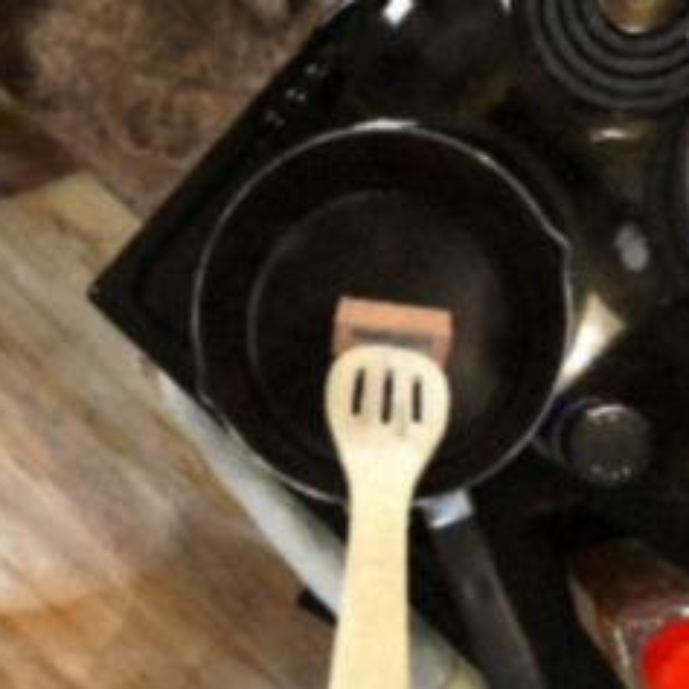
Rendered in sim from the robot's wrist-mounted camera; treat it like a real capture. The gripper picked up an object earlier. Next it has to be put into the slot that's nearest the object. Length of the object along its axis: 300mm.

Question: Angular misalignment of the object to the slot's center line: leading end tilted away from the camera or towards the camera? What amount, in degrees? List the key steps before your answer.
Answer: If it were straight, the object would be seen about 29° from end-on
It's seen about 29° from end-on
Its tail end leans 29 - 29 = 0°
So: 0 deg
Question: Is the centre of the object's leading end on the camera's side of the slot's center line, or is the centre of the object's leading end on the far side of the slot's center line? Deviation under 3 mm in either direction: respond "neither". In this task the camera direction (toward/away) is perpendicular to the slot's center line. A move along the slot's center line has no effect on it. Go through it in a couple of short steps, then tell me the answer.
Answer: Leading end at [391, 350], slot at [391, 339]
Gap along the axis ≈ 22.0 mm
Pushed straight in, it lands at [392, 331]
Its miss has a component of 7.5 px towards the camera
Scale that way ≈ 1.58 px/mm
Offset = 7.5 / 1.58 = 4.7 mm
So: camera's side
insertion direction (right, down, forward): [0.08, -0.57, 0.81]
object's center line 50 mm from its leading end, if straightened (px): [387, 403]
